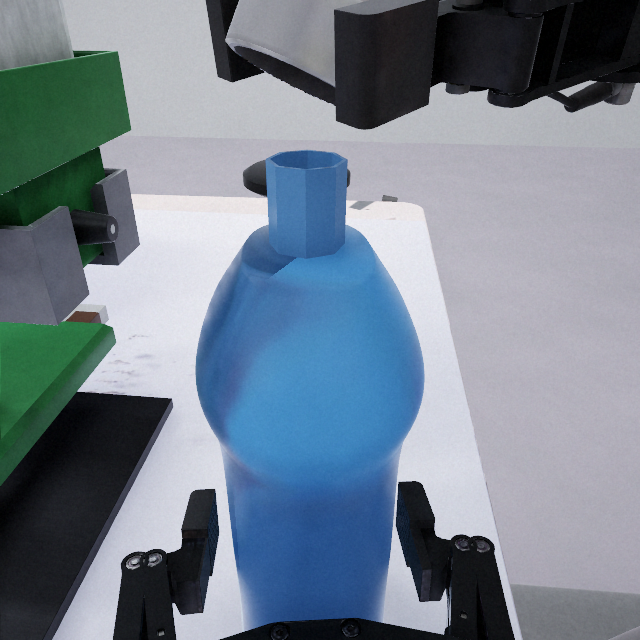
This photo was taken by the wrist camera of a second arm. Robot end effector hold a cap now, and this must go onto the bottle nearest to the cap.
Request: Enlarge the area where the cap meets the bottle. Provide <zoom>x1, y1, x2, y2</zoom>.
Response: <zoom>190, 0, 480, 290</zoom>
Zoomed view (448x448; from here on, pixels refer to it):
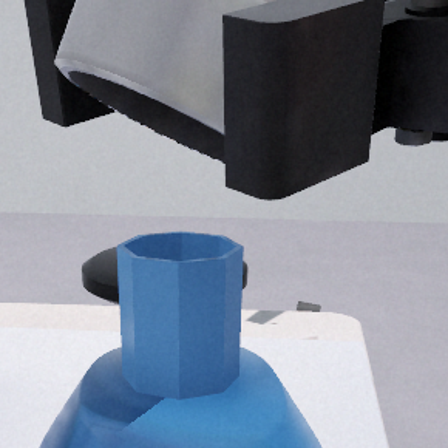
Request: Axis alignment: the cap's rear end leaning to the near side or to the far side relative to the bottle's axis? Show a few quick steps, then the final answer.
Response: If it were straight, the cap would be seen about 83° from end-on
It's seen about 97° from end-on
Its rear end leans 97 - 83 = 14° to the far side, so its leading end points to the near side
So: Far side
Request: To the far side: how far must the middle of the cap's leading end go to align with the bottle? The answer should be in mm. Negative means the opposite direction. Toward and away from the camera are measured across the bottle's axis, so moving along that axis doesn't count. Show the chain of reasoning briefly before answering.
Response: Leading end at (172, 126), bottle at (179, 245)
Gap along the axis ≈ 16.1 mm
Pushed straight on, it lands at (174, 248)
Its miss has a component of 2.8 px to the near side
Scale that way ≈ 1.75 px/mm
Offset = 2.8 / 1.75 = 1.6 mm
So: +1.6
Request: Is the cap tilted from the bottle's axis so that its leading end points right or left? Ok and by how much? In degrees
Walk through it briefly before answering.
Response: Leading end at (172, 126)
10 mm back along its center line: (203, 49)
If it were straight, that would be at (171, 40)
The difference has a component of 31.6 px right
At about 7.79 px/mm, that's 31.6 / 7.79 = 4.1 mm
Its rear end leans asin(4.1 / 10) = 24° that way, so its leading end points left
So: Left, 24°
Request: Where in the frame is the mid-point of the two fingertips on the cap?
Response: (156, 69)
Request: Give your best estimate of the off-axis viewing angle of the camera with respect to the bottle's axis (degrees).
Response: 76°
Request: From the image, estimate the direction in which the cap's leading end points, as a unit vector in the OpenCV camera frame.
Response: [-0.40, 0.88, 0.25]
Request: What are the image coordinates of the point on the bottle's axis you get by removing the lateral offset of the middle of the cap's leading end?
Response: (179, 124)
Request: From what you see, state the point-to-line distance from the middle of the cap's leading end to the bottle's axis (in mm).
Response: 1.8 mm
